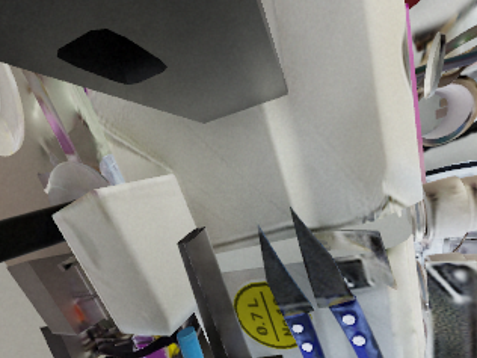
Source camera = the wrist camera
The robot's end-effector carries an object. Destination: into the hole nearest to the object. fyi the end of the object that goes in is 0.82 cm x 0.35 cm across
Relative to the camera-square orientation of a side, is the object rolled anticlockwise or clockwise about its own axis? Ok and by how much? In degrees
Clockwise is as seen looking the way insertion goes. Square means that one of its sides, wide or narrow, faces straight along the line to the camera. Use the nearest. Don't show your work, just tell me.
anticlockwise, 31°

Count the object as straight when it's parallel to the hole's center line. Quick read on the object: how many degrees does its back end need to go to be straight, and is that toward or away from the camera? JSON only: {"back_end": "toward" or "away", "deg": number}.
{"back_end": "toward", "deg": 4}

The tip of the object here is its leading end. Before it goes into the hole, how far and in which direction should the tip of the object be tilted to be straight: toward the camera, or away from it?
4° away from the camera

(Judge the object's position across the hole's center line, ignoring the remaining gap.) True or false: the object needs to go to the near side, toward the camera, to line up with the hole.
True
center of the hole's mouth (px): [119, 62]
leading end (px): [192, 234]
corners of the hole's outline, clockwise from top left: [47, 55], [103, 22], [172, 67], [129, 87]
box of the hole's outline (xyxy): [47, 22, 172, 87]
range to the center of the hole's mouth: 4.2 cm
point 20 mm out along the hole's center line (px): [173, 213]
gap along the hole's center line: 25 mm
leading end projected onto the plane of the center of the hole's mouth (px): [135, 67]
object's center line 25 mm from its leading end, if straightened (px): [230, 346]
